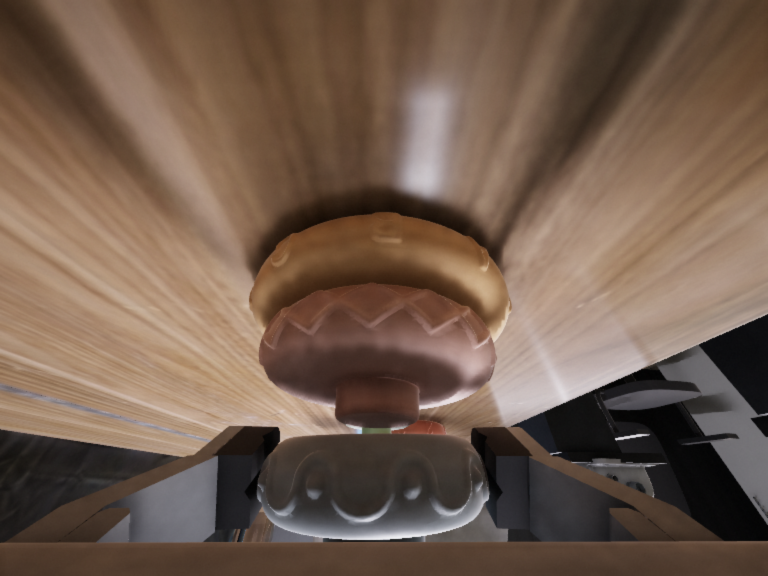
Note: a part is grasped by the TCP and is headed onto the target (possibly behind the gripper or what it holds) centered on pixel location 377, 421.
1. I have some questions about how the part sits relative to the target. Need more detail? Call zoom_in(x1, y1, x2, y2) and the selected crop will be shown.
zoom_in(250, 286, 540, 576)
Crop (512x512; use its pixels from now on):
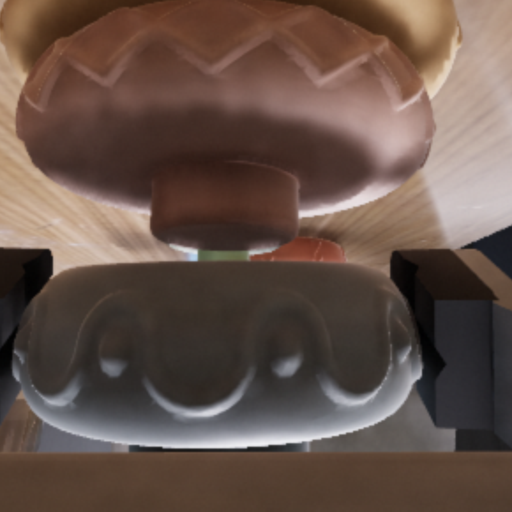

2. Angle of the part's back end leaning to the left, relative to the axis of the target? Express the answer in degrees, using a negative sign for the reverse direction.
-1

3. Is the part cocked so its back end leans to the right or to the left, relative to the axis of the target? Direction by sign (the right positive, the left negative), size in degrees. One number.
1

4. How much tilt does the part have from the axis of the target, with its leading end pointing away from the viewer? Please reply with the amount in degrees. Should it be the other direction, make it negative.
-5

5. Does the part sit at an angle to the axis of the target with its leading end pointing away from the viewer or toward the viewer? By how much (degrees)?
5 deg toward

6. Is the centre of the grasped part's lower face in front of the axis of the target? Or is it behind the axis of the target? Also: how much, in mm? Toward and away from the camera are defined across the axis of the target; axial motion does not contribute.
4.7 mm behind

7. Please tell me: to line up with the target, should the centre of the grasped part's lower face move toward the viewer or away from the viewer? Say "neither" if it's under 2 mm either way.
toward

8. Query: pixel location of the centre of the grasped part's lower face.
(221, 268)

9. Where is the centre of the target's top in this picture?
(224, 239)

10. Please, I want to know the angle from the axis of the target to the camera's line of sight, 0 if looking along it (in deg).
80

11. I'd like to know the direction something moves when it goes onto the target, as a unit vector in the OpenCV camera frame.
[0.01, -0.78, 0.63]

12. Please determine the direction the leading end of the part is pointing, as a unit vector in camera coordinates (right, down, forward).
[-0.01, -0.83, 0.55]

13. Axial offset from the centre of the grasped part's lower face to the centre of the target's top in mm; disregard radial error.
3.7 mm

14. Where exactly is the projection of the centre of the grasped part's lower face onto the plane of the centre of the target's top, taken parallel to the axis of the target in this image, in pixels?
(221, 244)

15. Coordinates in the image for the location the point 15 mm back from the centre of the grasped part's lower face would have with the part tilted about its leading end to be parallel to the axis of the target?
(217, 382)

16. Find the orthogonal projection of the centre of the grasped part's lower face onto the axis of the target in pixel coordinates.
(223, 264)
